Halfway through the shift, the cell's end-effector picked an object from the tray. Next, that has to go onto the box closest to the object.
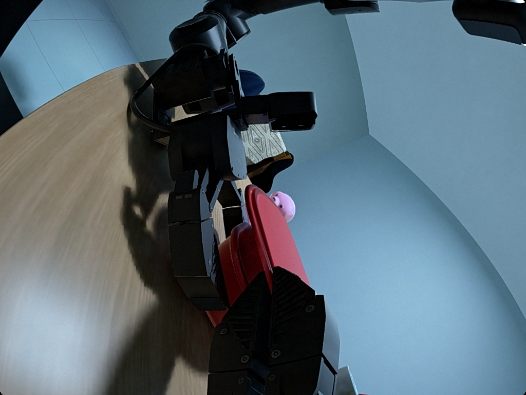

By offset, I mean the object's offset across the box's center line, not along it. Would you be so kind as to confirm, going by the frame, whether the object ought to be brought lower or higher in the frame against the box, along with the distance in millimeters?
Lower, 26 mm
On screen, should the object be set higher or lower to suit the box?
lower
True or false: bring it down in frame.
True
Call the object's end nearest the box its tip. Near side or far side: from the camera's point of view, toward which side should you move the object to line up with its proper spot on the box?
Far side
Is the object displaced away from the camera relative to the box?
No
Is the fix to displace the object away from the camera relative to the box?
Yes
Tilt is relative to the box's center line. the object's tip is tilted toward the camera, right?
no
